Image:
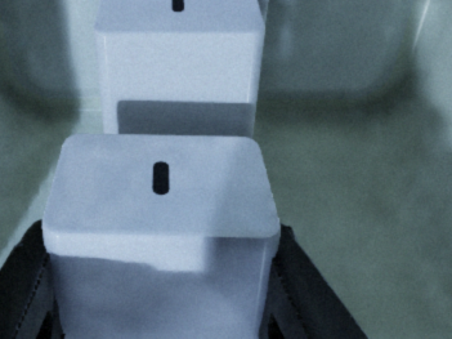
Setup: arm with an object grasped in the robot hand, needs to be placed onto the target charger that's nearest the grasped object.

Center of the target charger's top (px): [178, 104]
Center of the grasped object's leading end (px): [159, 209]
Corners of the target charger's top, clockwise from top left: [94, 32], [263, 32], [248, 164], [107, 162]
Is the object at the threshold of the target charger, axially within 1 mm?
No
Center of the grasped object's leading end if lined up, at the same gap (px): [179, 180]
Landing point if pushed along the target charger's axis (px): [161, 132]
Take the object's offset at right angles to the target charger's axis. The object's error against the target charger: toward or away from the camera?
Away
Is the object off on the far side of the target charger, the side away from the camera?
Yes
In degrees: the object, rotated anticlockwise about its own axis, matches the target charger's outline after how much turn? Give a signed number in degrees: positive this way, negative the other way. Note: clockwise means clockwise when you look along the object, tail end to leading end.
2
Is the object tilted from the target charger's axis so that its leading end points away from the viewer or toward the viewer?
Away
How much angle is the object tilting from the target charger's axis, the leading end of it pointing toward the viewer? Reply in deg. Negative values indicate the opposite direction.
-7
